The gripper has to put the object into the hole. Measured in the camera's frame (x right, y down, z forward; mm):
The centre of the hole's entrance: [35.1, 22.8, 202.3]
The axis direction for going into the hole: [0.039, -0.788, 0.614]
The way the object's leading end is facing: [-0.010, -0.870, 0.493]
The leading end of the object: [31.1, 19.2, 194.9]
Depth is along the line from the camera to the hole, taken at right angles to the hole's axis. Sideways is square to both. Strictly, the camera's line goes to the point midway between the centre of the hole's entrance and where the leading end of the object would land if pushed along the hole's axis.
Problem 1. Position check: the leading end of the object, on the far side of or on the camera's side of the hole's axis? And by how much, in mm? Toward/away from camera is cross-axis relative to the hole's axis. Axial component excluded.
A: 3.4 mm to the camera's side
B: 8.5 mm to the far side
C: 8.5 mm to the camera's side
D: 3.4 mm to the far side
C
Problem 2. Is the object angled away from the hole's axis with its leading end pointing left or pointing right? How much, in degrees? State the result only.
Left, 1°
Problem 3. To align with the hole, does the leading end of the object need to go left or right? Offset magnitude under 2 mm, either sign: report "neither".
Right
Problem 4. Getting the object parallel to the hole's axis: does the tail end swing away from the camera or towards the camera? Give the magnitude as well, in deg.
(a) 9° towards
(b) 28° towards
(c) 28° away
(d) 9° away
a
